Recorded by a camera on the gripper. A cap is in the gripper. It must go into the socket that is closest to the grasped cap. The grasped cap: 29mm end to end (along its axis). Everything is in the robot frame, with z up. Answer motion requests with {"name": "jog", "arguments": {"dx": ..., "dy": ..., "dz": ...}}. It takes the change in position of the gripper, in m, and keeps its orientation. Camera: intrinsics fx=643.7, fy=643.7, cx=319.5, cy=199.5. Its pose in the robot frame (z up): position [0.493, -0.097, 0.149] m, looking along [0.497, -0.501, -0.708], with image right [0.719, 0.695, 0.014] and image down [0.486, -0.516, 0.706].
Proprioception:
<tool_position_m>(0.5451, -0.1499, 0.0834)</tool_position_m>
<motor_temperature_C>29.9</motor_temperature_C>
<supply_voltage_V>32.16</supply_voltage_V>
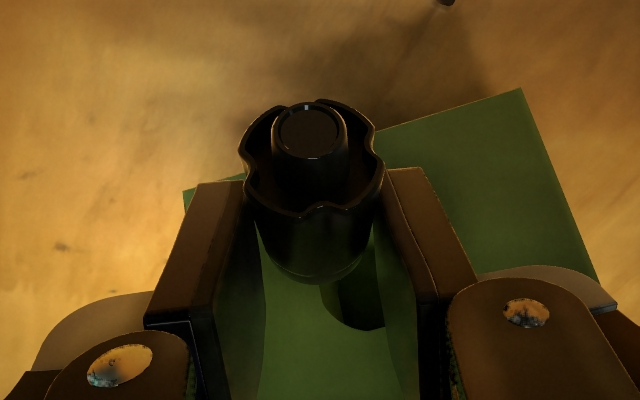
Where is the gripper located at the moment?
(0.5451, -0.1499, 0.0834)
